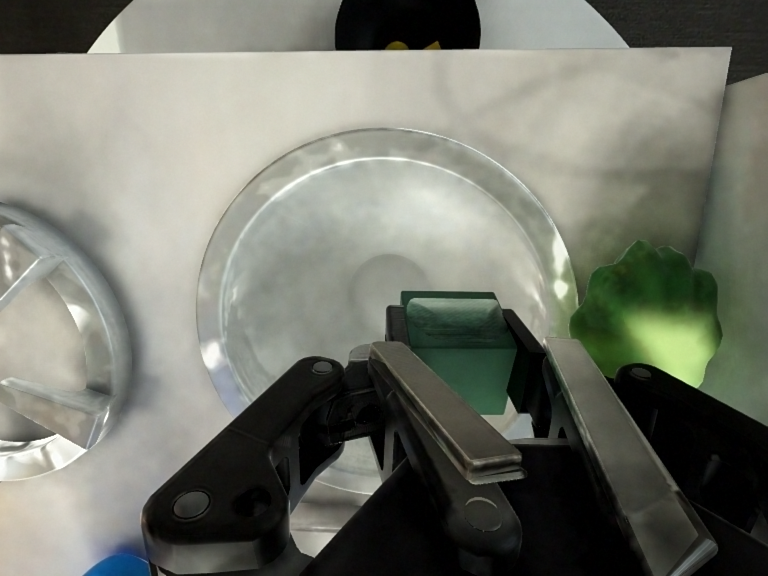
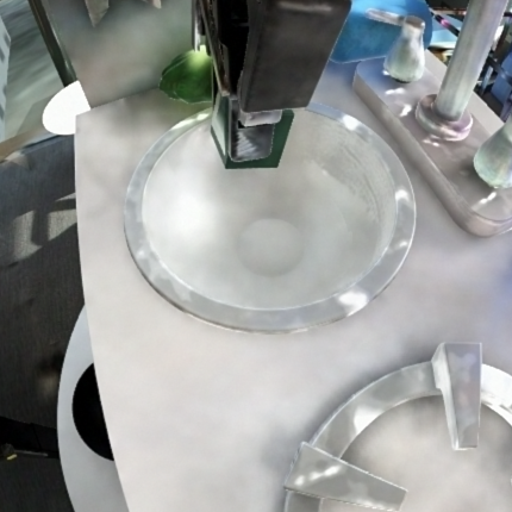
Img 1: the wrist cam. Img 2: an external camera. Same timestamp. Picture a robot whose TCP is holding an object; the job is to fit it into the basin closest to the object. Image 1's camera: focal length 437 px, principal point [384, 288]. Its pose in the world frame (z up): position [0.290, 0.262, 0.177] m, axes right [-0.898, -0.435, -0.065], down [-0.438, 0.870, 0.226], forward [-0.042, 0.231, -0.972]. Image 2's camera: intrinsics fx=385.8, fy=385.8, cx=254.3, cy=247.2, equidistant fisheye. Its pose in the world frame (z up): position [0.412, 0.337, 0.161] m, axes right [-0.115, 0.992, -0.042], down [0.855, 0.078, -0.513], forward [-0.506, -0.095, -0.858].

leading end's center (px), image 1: [443, 322]
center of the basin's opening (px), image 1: [381, 330]
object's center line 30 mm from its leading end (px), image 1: [455, 371]
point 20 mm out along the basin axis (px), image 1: [378, 347]
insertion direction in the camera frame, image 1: [0.07, -0.23, 0.97]
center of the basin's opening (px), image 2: [269, 186]
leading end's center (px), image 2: [242, 149]
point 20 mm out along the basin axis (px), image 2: [268, 161]
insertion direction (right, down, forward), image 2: [0.04, 0.51, 0.86]
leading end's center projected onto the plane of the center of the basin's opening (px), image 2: [243, 158]
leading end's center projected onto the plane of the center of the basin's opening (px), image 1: [442, 317]
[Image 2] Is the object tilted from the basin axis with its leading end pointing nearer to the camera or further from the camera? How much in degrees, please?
nearer, 10°
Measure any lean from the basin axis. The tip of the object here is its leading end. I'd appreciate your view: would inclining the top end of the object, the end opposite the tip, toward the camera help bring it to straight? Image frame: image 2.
Yes
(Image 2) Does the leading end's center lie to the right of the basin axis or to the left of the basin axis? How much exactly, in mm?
left, 13.6 mm
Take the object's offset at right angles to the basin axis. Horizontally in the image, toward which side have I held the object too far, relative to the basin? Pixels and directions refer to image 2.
The left.
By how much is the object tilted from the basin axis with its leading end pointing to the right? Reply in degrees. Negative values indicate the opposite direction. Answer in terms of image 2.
-15
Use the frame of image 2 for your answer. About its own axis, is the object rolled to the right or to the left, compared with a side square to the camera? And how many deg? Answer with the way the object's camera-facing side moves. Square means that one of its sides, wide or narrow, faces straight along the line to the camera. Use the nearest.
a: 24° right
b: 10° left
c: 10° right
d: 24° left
a
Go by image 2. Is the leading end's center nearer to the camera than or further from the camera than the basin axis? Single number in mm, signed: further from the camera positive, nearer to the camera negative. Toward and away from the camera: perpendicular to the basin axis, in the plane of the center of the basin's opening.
23.0
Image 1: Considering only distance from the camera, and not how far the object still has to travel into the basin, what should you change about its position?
Move it farther from the camera
